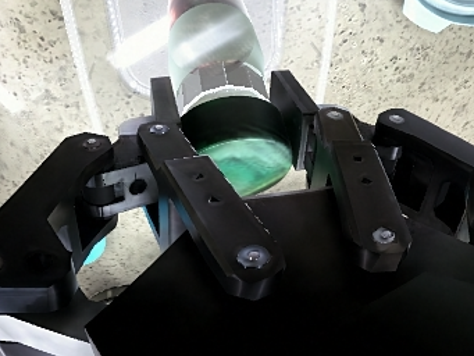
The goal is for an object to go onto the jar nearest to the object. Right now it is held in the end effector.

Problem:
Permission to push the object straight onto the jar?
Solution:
Not yet. Swing the object's back end 9° to the near side, pivoting on its leading end. Shift the object 0.0030 m to the far side. Then slide it straight on.
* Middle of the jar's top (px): (226, 122)
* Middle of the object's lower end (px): (227, 133)
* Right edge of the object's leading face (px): (284, 120)
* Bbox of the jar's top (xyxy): [179, 85, 273, 154]
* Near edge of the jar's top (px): (220, 86)
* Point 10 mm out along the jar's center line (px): (230, 141)
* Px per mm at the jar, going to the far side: 1.9
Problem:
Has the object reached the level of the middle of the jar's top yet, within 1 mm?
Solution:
No
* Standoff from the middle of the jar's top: 0.0085 m
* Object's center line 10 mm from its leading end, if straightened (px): (230, 153)
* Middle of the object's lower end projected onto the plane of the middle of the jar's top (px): (224, 117)
